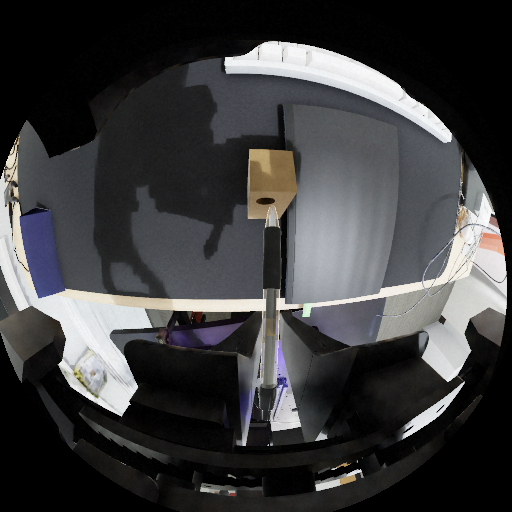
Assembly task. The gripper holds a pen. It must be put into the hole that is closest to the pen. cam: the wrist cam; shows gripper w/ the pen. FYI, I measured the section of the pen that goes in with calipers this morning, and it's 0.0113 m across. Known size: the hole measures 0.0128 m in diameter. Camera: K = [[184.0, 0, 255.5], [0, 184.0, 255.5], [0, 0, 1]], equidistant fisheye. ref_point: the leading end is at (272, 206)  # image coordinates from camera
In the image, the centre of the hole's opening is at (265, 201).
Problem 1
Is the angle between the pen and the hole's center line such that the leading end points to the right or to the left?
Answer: right

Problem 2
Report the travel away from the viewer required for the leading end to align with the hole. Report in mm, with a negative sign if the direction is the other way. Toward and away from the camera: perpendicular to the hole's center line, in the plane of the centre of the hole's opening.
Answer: -2.5

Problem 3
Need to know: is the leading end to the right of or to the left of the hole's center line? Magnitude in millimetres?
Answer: right, 4.4 mm

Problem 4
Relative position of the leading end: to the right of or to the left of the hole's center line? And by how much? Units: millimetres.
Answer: right, 4.4 mm

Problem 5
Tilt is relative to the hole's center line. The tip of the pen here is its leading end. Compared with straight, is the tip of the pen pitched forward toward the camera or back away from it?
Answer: The tip is pitched back away from the camera.

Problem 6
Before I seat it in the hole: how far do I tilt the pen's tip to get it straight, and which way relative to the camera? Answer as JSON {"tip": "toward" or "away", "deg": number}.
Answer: {"tip": "toward", "deg": 10}

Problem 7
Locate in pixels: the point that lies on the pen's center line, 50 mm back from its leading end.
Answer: (271, 281)

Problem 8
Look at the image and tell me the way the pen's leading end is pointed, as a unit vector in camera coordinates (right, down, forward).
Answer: [0.03, -0.97, 0.25]

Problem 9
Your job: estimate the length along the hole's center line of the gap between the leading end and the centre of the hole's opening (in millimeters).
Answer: 3.1 mm

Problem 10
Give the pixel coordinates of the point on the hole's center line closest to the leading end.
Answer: (265, 205)

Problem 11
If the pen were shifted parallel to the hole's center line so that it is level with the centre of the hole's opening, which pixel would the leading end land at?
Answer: (272, 202)

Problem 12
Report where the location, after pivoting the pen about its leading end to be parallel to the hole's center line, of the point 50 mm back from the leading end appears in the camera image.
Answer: (275, 281)
